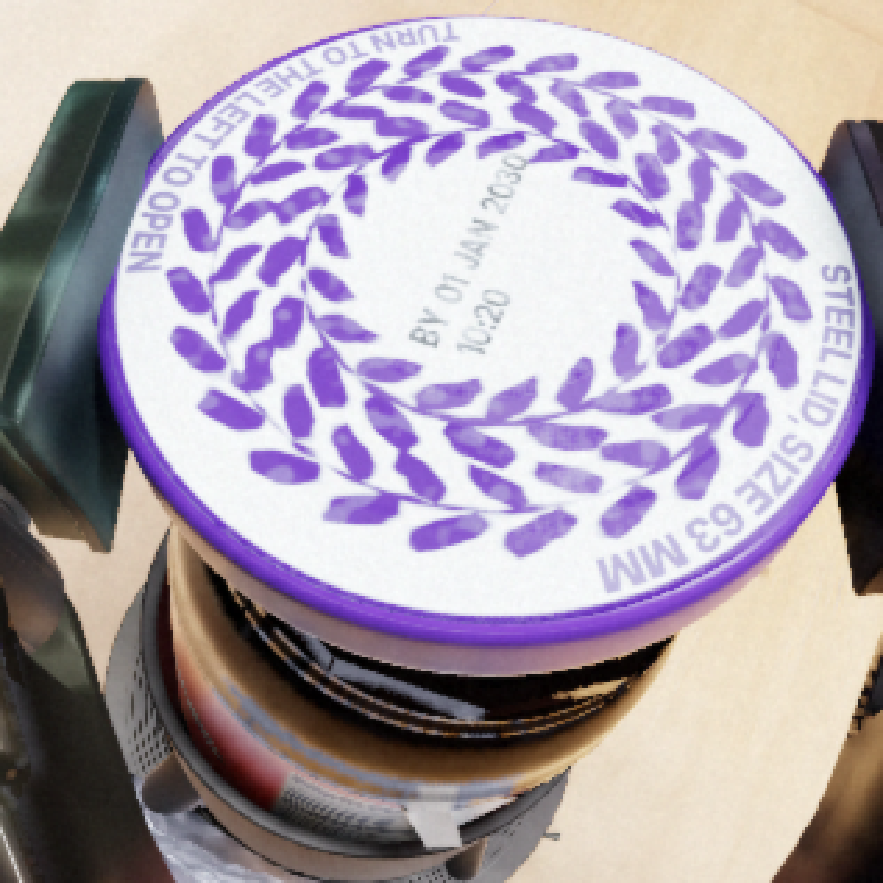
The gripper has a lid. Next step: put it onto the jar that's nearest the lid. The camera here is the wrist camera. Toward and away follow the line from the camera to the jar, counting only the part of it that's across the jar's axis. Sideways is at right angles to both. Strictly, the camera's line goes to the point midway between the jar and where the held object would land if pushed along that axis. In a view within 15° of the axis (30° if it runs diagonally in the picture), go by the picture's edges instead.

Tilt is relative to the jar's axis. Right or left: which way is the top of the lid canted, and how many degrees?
Left, 11 degrees

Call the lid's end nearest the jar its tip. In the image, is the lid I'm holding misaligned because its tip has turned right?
Yes

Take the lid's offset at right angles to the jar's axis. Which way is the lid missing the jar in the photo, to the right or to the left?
It's missing it to the left.

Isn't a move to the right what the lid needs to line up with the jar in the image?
Yes

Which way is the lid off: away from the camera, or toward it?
toward

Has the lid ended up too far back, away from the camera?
No

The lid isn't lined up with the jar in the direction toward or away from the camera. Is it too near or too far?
Too near
